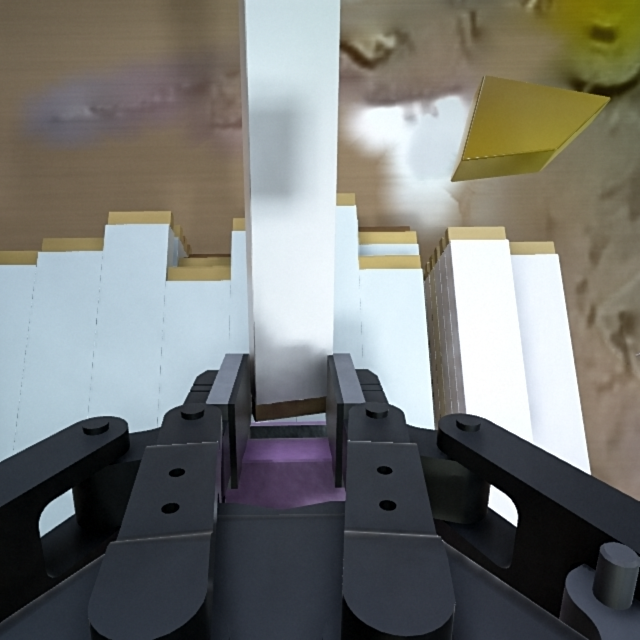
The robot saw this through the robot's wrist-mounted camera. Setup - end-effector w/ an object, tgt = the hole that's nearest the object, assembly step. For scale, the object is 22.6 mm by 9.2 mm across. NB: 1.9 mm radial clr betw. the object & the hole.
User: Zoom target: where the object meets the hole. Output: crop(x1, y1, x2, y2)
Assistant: crop(130, 130, 480, 480)
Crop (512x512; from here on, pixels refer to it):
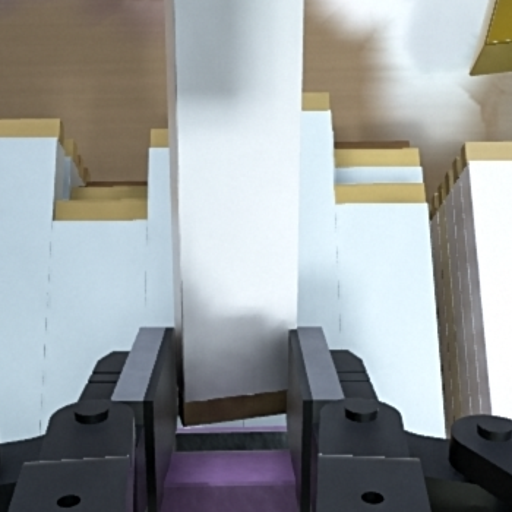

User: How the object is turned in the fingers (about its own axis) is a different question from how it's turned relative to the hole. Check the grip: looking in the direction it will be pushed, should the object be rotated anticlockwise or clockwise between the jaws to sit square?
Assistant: It should be rotated clockwise between the jaws.

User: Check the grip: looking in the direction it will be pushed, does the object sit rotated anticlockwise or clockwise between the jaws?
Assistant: It sits rotated anticlockwise between the jaws.

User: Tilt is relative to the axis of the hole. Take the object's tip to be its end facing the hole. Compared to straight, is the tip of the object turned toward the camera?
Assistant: No

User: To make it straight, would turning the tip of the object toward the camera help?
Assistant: Yes

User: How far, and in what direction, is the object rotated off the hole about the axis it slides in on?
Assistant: 15 degrees counterclockwise

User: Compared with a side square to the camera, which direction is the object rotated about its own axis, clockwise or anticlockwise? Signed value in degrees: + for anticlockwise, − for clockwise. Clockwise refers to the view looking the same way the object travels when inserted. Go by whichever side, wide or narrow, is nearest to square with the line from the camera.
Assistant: 14
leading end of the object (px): (235, 415)
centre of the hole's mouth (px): (237, 440)
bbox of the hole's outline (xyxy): [169, 430, 303, 451]
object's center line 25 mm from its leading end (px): (235, 299)
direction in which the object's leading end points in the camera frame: [-0.01, 0.95, 0.31]
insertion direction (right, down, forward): [0.01, 1.00, 0.09]
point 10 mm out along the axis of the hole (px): (236, 392)
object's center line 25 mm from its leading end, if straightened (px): (233, 293)
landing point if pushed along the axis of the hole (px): (236, 441)
